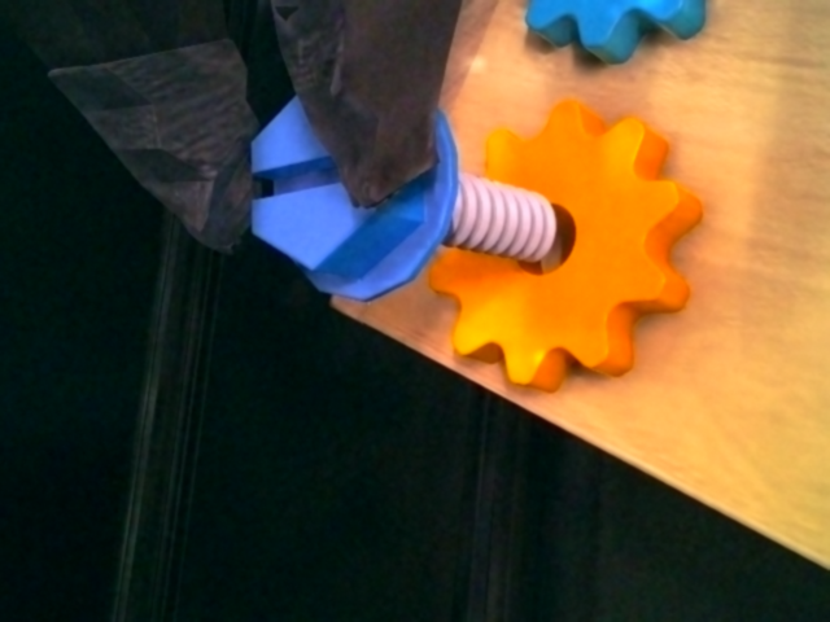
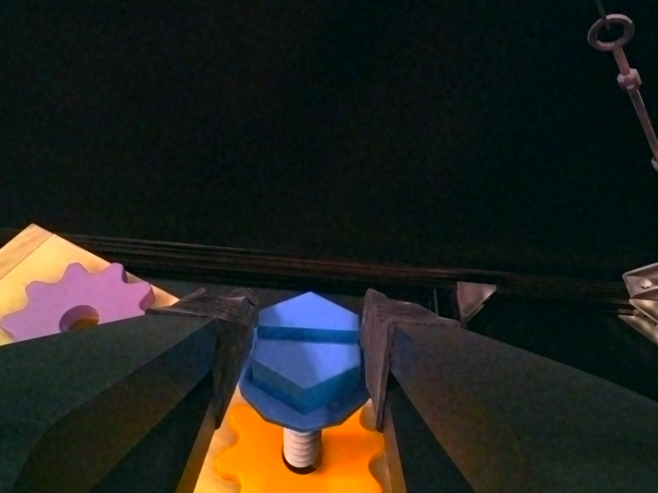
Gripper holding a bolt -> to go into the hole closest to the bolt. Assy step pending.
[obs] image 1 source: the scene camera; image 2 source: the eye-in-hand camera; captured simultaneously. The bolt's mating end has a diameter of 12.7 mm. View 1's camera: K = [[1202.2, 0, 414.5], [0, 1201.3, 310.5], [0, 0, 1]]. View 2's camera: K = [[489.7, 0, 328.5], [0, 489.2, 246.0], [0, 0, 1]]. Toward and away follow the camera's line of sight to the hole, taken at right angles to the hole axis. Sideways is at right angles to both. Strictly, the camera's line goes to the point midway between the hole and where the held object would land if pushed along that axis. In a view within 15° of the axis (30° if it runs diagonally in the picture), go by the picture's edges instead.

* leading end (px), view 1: (535, 231)
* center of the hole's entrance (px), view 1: (543, 239)
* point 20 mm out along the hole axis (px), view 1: (478, 207)
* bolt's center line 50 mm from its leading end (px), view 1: (353, 189)
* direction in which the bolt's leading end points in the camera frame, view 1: [0.62, 0.07, 0.78]
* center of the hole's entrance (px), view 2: (303, 451)
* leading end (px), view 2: (302, 449)
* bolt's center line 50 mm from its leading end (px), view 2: (307, 357)
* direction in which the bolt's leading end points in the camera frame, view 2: [-0.06, 0.73, 0.68]
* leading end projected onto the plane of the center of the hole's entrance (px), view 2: (301, 452)
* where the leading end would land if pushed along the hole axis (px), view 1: (546, 237)
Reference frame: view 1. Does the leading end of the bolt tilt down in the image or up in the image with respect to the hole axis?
up
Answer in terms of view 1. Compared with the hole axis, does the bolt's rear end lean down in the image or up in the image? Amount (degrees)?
down, 7 degrees
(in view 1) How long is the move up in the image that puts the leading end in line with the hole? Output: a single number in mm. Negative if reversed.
-1
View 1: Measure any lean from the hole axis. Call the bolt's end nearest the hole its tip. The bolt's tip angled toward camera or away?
away
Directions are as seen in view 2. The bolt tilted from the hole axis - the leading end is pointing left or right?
right
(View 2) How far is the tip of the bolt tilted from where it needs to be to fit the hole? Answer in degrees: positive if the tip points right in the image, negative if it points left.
+3°
